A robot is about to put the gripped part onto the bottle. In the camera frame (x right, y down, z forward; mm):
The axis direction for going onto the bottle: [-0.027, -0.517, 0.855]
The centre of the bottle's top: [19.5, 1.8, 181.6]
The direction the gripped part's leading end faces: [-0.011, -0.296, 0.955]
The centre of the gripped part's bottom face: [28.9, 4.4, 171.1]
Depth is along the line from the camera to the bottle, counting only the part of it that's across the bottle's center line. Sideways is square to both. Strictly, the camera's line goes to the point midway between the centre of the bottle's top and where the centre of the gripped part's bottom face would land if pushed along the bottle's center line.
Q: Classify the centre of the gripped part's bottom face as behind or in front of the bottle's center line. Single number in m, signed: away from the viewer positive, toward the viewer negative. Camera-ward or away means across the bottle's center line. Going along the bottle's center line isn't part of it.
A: -0.0005
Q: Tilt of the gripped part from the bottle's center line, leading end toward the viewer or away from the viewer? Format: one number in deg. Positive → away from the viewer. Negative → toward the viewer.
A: 14
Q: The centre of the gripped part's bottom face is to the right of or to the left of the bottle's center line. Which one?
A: Right
